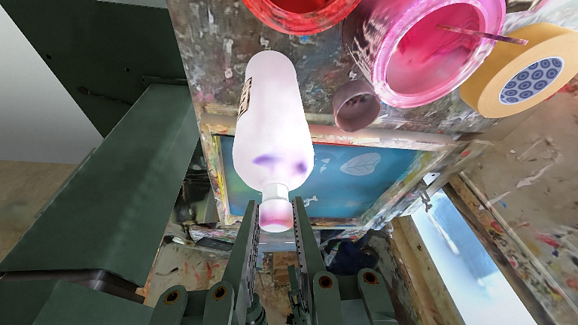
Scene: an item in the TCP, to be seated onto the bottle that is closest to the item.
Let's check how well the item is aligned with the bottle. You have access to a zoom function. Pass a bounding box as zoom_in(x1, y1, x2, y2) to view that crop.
zoom_in(210, 160, 310, 260)
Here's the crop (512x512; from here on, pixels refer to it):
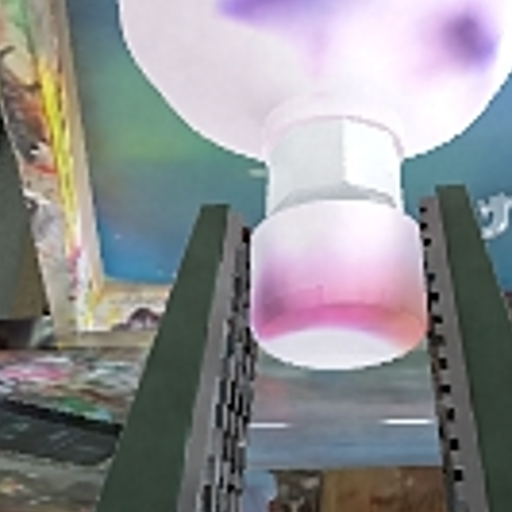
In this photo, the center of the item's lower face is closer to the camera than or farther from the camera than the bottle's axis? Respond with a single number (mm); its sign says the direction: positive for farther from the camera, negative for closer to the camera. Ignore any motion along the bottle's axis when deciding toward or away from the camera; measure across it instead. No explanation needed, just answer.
-1.6
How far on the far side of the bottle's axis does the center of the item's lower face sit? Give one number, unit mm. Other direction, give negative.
-1.6
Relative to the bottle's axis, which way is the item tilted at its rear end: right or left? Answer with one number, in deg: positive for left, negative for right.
-1
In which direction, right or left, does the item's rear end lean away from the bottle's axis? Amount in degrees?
right, 1 degree
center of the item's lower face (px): (337, 243)
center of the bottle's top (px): (335, 218)
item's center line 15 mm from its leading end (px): (341, 332)
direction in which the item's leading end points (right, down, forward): [-0.08, -0.74, 0.66]
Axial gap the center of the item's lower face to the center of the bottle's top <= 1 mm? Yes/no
no
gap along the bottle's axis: 5.4 mm
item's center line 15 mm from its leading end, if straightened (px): (339, 332)
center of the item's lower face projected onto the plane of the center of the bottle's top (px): (337, 213)
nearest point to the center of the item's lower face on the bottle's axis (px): (336, 248)
